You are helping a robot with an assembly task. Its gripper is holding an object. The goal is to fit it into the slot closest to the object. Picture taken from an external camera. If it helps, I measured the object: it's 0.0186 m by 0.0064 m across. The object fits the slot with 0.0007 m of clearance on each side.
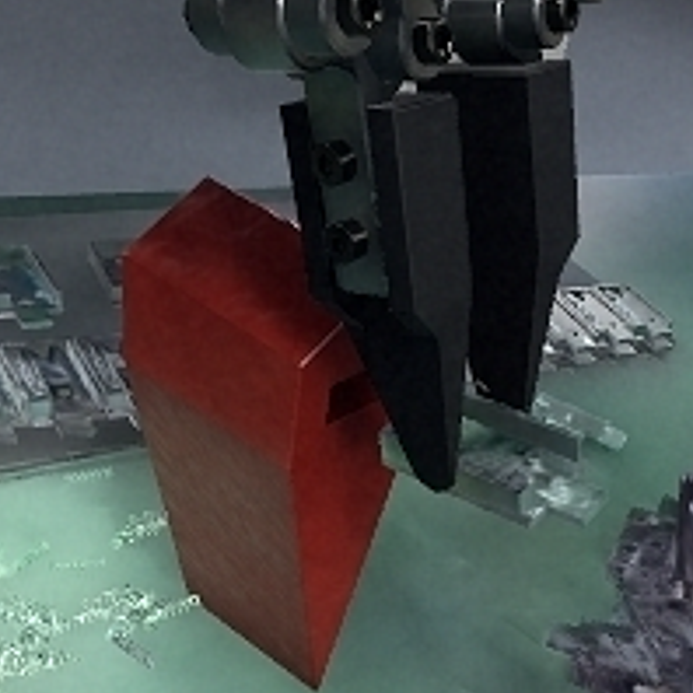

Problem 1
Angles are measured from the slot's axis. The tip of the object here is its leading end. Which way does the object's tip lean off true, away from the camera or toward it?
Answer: Away
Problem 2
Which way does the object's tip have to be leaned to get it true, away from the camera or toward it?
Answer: Toward
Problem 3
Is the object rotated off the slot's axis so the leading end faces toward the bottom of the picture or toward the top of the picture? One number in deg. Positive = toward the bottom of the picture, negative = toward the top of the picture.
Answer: 8
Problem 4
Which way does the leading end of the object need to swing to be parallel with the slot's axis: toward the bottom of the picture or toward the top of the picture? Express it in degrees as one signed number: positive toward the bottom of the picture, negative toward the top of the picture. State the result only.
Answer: -8
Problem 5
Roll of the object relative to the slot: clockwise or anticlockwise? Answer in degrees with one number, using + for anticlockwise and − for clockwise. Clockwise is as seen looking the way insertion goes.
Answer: 10
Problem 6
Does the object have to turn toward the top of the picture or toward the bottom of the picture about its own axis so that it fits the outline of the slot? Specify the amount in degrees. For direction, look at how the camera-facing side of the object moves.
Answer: up, 10°
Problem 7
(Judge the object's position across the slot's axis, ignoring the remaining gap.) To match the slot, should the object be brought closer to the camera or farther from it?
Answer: Closer
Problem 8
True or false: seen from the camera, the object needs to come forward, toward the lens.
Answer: True
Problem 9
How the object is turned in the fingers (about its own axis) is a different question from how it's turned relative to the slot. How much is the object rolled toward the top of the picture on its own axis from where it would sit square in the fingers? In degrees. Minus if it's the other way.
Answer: -7
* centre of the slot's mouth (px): (367, 387)
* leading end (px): (412, 421)
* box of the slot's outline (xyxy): [325, 351, 408, 425]
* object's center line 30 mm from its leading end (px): (556, 481)
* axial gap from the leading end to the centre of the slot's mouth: 8.9 mm
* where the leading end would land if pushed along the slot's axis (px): (374, 397)
